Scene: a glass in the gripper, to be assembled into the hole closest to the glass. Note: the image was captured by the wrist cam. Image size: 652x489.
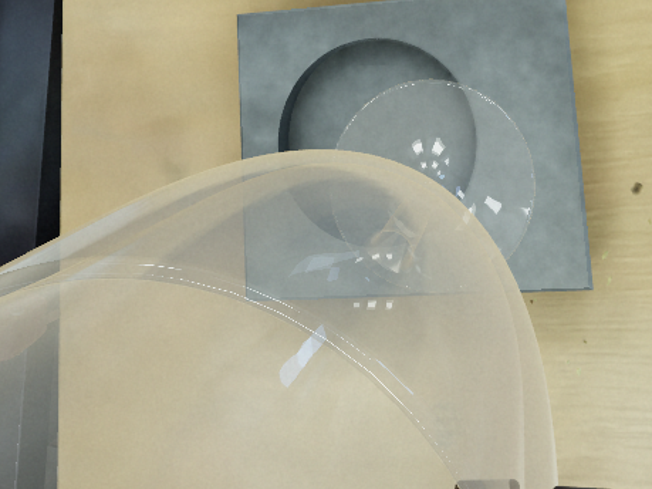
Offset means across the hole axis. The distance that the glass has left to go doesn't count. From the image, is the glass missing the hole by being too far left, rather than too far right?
No
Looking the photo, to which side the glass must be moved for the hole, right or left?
Left
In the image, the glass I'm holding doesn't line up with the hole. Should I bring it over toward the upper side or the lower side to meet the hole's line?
upper
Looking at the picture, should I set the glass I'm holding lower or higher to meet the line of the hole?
higher
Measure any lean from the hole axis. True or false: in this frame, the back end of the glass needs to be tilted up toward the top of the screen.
True
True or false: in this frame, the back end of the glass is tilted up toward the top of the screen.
False
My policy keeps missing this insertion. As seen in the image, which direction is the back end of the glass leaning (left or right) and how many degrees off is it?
Right, 3 degrees
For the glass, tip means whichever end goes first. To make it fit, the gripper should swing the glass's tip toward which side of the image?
Right
